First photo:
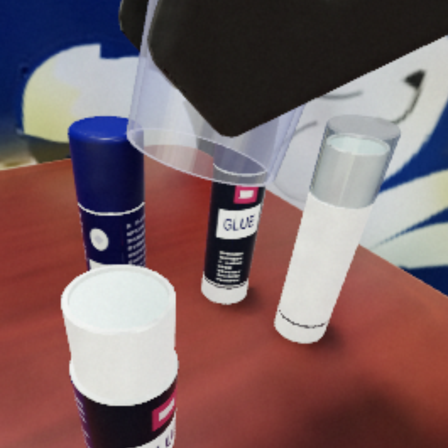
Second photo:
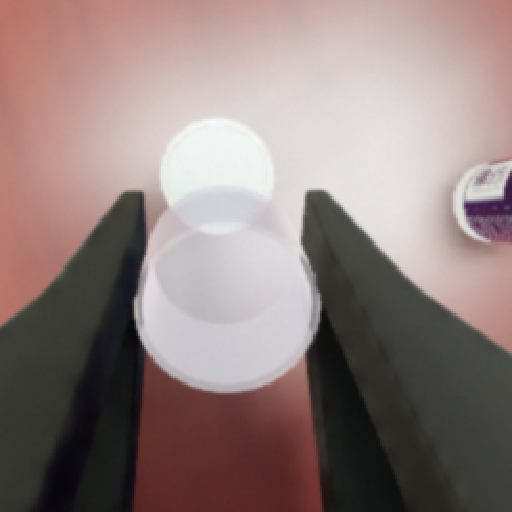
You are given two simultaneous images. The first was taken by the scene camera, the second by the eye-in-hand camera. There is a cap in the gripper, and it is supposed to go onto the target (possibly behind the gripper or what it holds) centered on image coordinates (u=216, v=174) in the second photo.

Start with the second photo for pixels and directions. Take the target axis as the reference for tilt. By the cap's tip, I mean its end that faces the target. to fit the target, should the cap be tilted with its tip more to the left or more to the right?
right

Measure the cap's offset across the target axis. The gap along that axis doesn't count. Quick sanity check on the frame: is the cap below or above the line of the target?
Below

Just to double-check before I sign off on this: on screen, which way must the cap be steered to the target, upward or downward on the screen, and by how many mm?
Upward, 15.3 mm

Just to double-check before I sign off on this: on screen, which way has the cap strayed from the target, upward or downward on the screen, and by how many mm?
Downward, 15.3 mm

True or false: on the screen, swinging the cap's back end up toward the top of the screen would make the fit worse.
False

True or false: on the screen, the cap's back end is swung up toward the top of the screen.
False

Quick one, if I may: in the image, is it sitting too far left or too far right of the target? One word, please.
right

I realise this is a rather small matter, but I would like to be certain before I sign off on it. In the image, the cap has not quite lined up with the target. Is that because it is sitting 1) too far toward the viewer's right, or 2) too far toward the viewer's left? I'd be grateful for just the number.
1

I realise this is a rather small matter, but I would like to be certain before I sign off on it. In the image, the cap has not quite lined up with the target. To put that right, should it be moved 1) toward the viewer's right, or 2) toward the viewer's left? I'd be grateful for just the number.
2
